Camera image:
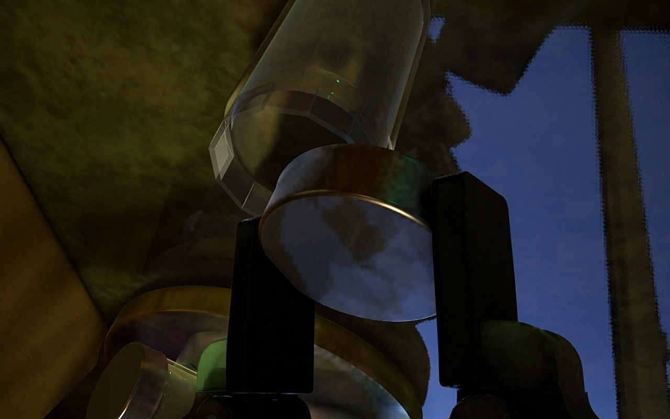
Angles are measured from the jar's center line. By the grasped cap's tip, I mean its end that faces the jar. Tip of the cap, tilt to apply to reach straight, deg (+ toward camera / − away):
-5.8°
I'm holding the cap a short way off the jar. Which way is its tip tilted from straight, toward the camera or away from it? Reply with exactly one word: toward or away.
toward
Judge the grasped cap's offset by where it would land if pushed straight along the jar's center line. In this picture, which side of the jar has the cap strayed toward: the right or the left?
It has strayed toward the right.
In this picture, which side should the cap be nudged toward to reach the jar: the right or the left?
It should be nudged toward the left.
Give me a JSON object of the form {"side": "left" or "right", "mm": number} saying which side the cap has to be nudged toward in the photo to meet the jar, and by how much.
{"side": "left", "mm": 20.5}
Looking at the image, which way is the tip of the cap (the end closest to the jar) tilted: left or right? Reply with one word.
right
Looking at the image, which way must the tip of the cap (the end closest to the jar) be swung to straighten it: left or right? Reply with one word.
left
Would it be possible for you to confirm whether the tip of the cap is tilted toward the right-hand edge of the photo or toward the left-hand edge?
It is tilted toward the right-hand edge.
